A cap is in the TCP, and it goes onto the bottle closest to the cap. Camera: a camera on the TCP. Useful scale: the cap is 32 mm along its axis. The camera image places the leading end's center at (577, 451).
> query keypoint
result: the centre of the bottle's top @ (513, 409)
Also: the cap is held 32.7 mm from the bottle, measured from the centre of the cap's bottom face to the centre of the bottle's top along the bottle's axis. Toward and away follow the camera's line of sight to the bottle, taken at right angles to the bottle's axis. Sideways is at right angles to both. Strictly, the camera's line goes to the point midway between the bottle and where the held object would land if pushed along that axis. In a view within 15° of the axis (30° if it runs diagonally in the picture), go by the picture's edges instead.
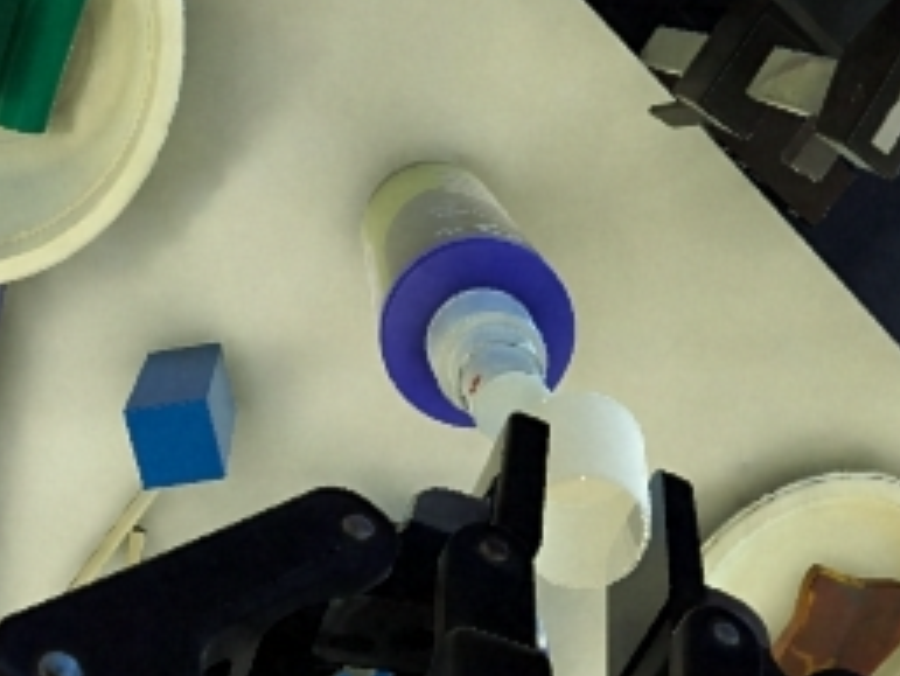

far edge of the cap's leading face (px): (604, 504)
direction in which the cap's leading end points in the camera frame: [-0.11, -0.19, 0.97]
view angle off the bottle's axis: 23.3°
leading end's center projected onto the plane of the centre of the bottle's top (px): (544, 390)
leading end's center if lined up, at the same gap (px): (542, 473)
